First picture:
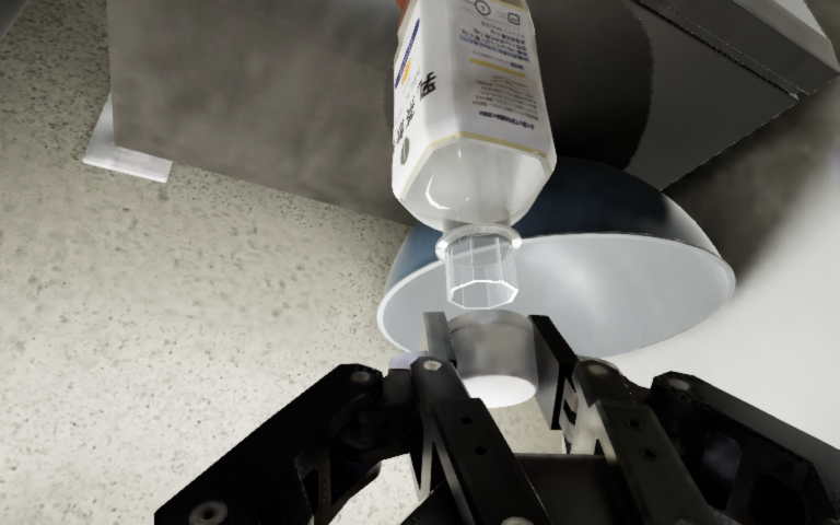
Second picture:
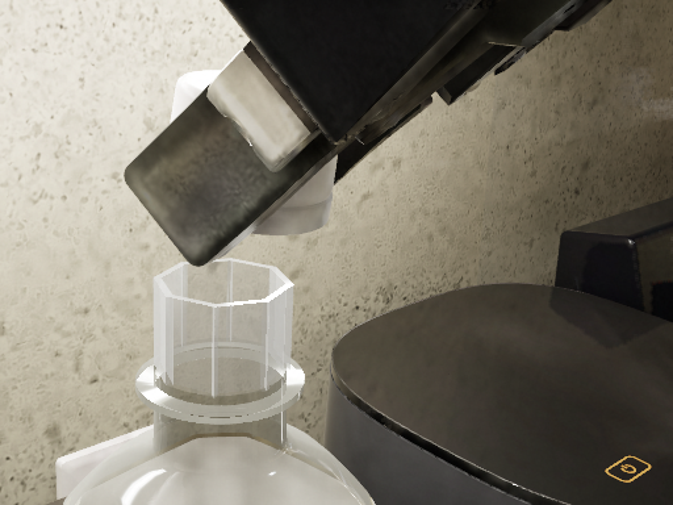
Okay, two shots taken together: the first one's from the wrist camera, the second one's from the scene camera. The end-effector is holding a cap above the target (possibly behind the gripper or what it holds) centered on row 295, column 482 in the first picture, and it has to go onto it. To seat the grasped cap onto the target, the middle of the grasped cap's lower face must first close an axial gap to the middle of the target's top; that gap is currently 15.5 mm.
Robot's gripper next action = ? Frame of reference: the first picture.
Tilt the cap's back end 8° away from the camera, pivoting on its leading end. Move the cap 4.1 mm away from the camera. Then push it straight on.
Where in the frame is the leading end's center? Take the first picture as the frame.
(486, 331)
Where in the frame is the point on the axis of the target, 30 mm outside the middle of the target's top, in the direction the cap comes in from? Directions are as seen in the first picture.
(488, 376)
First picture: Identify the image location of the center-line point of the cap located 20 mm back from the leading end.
(491, 387)
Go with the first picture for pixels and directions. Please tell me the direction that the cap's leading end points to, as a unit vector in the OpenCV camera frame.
[0.00, -0.80, 0.60]
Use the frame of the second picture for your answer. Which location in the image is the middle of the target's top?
(223, 280)
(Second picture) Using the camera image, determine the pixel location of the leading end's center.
(245, 204)
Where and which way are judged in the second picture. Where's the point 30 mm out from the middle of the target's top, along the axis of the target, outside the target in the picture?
(225, 124)
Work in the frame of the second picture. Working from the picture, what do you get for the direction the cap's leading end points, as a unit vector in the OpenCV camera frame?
[-0.18, 0.92, 0.34]
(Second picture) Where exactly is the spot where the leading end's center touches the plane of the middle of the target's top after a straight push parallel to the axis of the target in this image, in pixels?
(243, 283)
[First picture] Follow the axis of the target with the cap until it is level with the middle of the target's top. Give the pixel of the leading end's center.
(482, 291)
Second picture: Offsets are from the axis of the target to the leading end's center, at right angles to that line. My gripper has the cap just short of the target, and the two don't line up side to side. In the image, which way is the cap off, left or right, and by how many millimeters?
Right, 3.8 mm
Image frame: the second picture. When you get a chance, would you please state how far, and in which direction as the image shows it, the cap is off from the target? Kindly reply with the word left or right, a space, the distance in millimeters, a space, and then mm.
right 3.8 mm
